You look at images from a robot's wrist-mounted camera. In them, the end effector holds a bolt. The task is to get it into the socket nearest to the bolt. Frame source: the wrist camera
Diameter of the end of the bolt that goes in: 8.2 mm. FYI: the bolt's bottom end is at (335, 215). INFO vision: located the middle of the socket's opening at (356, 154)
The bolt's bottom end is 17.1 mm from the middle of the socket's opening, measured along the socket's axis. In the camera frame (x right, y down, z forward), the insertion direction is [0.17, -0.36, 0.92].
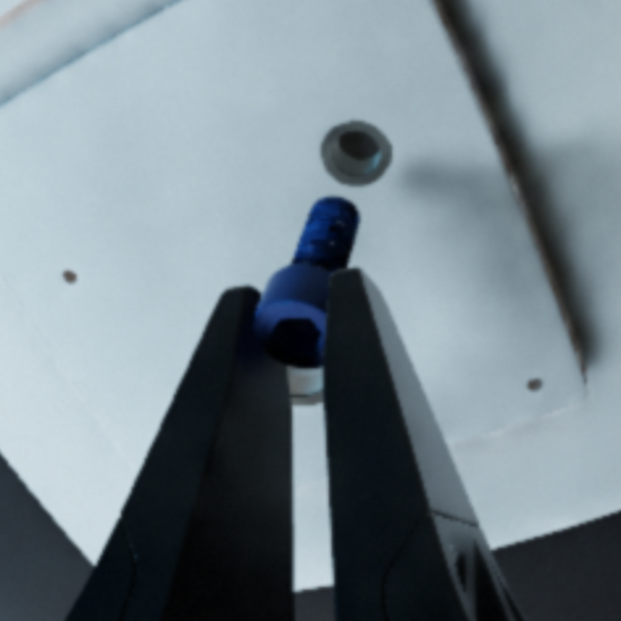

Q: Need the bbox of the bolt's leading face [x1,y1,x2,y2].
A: [310, 194, 360, 235]

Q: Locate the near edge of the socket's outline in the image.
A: (362, 131)

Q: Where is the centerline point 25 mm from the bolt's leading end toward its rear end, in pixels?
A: (303, 319)

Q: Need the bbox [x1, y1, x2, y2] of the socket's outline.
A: [332, 131, 379, 176]

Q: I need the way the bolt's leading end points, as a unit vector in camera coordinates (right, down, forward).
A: [0.22, -0.53, 0.82]

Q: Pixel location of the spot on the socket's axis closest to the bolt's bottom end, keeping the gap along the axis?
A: (346, 187)

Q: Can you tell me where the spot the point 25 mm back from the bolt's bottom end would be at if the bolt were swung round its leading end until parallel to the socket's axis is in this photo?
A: (313, 289)

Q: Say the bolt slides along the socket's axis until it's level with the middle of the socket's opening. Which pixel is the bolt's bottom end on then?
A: (345, 179)

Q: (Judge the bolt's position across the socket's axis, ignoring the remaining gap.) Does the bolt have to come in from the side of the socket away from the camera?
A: Yes

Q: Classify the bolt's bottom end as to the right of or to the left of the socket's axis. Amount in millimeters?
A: left, 1 mm

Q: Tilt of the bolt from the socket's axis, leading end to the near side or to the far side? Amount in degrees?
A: near side, 12 degrees

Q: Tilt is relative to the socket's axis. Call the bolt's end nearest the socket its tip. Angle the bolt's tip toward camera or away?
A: away

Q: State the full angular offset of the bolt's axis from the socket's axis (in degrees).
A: 12 degrees
